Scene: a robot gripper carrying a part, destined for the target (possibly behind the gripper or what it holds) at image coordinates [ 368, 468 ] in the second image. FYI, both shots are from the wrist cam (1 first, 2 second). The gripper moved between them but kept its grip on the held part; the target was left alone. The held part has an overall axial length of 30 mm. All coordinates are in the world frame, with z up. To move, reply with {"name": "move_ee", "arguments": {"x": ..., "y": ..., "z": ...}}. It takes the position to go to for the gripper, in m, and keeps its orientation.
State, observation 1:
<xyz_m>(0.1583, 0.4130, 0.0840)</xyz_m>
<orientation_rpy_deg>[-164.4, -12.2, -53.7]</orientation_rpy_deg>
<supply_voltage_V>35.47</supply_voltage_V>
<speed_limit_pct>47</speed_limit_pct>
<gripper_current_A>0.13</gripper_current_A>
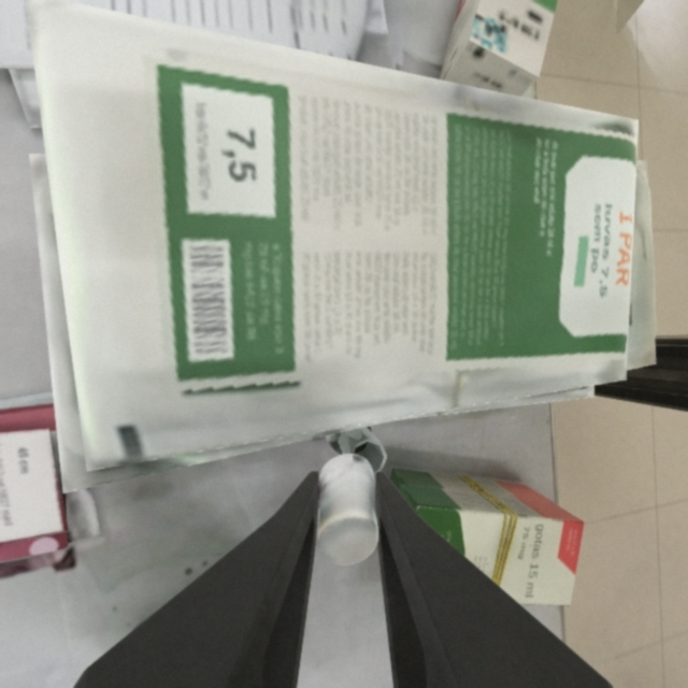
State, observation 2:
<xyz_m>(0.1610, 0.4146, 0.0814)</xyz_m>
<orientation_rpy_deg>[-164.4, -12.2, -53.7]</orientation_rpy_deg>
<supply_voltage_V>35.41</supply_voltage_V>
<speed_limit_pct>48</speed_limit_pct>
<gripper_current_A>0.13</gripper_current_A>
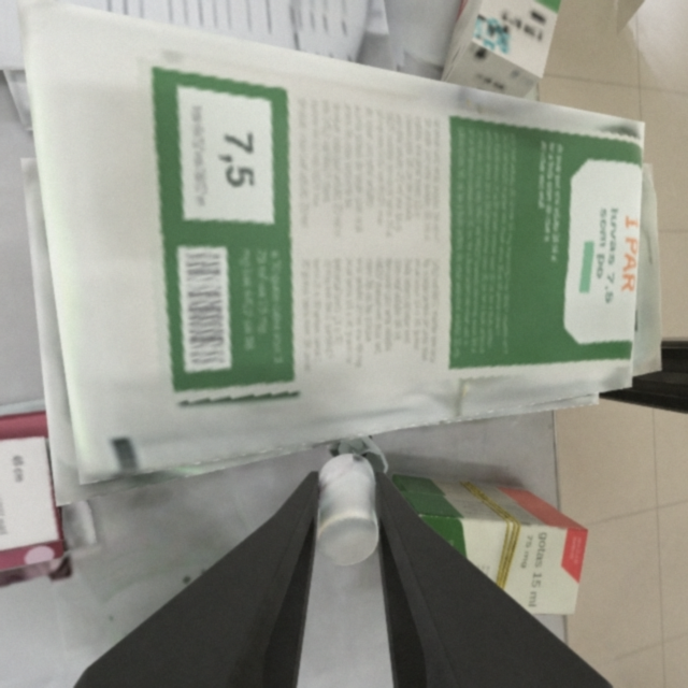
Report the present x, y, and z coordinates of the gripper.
(0.1610, 0.4146, 0.0814)

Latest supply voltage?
35.41 V

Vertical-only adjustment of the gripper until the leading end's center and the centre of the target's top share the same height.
{"name": "move_ee", "arguments": {"x": 0.1610, "y": 0.4146, "z": 0.0775}}
